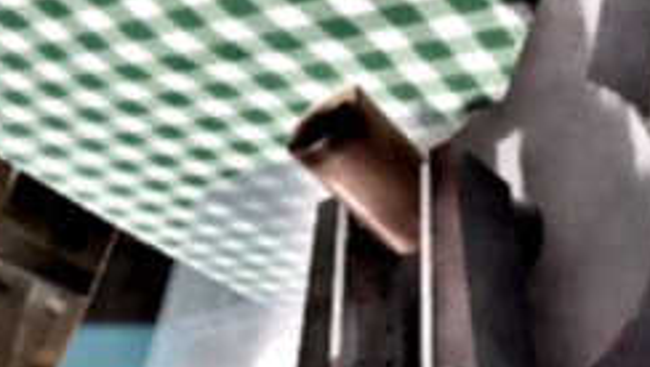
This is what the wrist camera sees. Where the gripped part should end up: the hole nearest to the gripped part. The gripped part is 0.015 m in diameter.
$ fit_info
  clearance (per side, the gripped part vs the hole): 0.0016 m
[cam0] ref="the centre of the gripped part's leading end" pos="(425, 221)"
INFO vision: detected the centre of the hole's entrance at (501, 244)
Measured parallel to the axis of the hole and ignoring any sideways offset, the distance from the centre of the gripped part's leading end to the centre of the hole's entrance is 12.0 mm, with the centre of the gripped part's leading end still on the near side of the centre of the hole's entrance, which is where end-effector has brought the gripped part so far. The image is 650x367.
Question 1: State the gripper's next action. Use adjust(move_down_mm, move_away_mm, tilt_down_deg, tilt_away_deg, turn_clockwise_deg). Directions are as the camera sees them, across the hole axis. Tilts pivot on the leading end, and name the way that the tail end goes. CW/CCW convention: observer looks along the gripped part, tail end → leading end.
adjust(-2.9, -6.2, 14, -7, 0)
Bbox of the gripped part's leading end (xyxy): [390, 186, 461, 257]
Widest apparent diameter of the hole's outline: 106 px
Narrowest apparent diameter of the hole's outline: 72 px
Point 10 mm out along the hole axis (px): (462, 221)
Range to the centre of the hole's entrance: 15.0 cm
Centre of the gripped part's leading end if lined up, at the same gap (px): (454, 217)
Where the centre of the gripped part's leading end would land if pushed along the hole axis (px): (472, 247)
